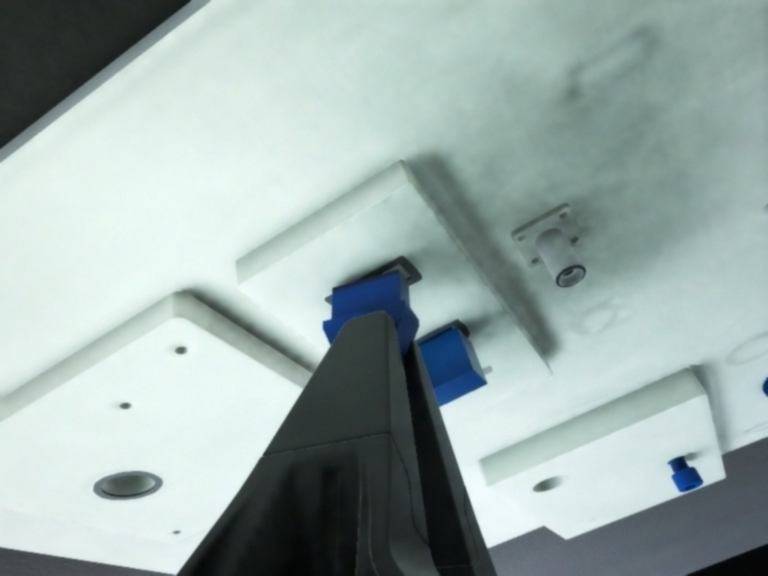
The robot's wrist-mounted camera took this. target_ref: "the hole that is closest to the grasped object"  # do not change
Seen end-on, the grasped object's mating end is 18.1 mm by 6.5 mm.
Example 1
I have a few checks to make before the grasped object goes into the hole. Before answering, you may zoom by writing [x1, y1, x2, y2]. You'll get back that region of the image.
[280, 170, 440, 330]
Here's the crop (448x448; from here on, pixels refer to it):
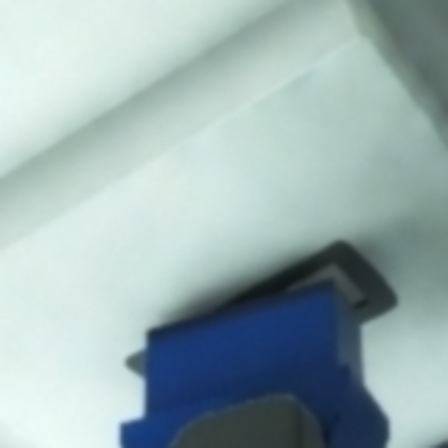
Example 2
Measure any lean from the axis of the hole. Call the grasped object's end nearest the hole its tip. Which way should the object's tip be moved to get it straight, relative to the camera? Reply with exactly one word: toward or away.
away
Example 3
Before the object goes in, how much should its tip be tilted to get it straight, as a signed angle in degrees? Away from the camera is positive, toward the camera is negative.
+3°
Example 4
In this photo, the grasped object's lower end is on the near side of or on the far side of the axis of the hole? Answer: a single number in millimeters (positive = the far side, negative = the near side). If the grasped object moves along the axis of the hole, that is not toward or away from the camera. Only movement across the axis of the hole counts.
-5.5
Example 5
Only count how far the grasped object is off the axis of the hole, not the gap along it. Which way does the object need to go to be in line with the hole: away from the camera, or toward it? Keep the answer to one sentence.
It needs to go away from the camera.
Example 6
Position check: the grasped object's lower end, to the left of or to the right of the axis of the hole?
left
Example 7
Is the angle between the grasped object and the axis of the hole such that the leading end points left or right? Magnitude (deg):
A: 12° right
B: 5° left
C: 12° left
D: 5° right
A
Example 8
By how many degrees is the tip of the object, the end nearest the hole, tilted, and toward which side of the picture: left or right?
12° to the right
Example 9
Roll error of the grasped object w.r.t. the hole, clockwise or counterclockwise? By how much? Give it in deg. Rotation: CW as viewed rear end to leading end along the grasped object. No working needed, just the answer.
6° clockwise
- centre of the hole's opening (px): (265, 331)
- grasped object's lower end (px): (252, 323)
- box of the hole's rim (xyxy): [157, 261, 371, 396]
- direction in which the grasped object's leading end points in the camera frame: [-0.03, -0.81, 0.58]
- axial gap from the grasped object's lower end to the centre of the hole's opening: 3.2 mm
